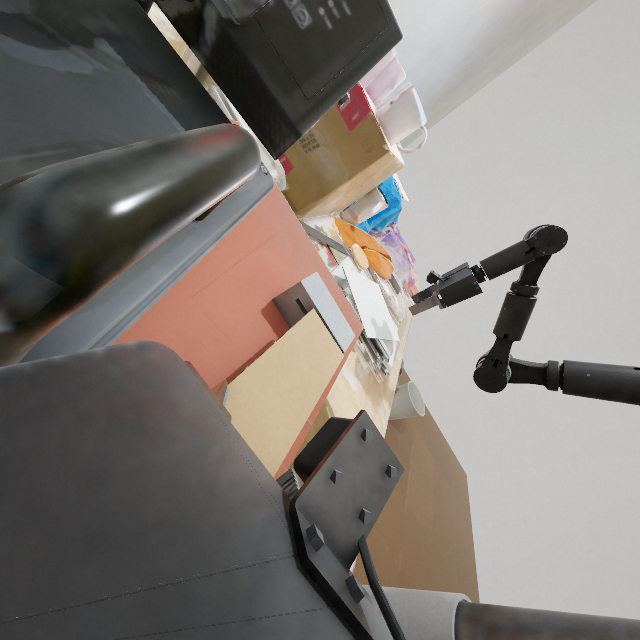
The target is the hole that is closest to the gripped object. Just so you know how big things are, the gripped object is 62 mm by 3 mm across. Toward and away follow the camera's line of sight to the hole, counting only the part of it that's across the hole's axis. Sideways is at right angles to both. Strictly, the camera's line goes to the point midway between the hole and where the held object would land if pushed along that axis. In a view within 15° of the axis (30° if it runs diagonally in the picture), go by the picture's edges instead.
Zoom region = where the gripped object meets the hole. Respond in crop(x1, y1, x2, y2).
crop(220, 240, 440, 460)
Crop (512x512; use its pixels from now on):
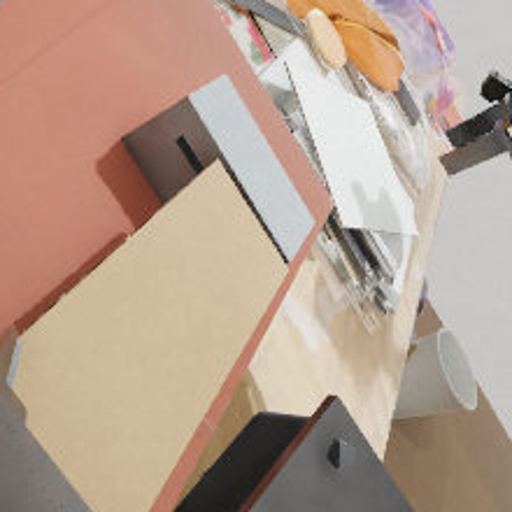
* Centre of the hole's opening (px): (214, 194)
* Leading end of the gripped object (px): (251, 216)
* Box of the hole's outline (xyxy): [175, 135, 253, 251]
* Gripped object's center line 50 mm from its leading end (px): (209, 268)
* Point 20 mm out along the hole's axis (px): (197, 211)
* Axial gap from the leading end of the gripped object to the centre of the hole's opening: 7.3 mm
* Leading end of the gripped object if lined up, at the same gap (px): (208, 200)
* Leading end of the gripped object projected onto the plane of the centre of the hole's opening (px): (257, 210)
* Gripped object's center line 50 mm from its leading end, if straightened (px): (208, 267)
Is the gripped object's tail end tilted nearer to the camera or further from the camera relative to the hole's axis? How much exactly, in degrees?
0°
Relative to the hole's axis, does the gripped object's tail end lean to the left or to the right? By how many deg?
Right, 1°
